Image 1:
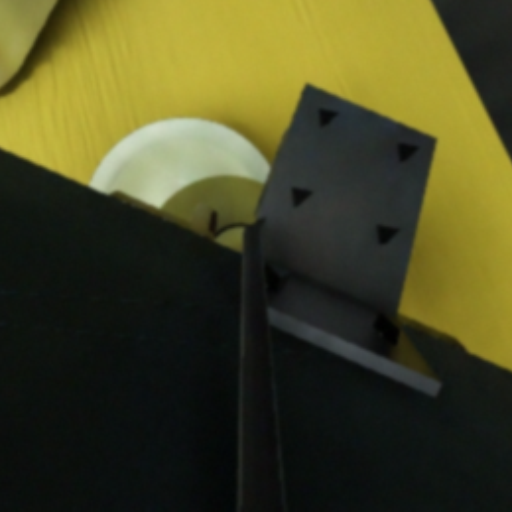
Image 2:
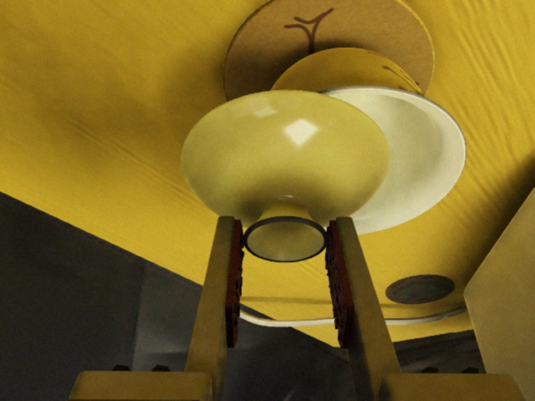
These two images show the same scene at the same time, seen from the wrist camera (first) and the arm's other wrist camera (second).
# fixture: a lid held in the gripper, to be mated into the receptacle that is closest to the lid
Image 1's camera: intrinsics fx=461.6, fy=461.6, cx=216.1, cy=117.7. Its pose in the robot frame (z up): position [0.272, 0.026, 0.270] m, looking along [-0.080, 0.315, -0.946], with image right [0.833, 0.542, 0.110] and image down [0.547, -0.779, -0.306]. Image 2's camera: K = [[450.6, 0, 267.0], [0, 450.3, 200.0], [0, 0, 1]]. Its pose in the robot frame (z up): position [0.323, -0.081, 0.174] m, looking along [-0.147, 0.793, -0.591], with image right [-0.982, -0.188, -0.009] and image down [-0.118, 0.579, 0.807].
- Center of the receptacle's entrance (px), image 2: (346, 176)
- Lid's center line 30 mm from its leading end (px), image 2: (285, 239)
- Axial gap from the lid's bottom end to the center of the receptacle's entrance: 7.3 mm
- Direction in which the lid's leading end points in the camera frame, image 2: [0.01, -0.81, 0.59]
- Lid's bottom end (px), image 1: (229, 263)
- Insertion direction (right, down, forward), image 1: [-0.11, 0.31, 0.95]
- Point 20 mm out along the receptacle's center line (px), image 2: (351, 218)
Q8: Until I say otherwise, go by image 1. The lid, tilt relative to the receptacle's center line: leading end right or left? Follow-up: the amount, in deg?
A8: 0°
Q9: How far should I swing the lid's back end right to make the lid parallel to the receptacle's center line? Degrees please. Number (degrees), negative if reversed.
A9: 0
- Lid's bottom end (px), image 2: (284, 169)
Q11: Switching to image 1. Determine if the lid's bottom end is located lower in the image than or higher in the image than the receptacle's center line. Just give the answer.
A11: Lower
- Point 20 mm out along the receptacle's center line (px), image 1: (188, 207)
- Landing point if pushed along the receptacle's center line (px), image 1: (226, 263)
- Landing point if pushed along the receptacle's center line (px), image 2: (284, 154)
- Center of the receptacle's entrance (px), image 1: (186, 213)
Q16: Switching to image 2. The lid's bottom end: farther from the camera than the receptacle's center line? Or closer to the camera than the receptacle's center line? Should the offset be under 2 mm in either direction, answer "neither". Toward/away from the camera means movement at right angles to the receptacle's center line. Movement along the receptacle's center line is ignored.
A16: Closer
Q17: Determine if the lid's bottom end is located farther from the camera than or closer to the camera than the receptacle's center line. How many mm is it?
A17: Closer, 16.2 mm
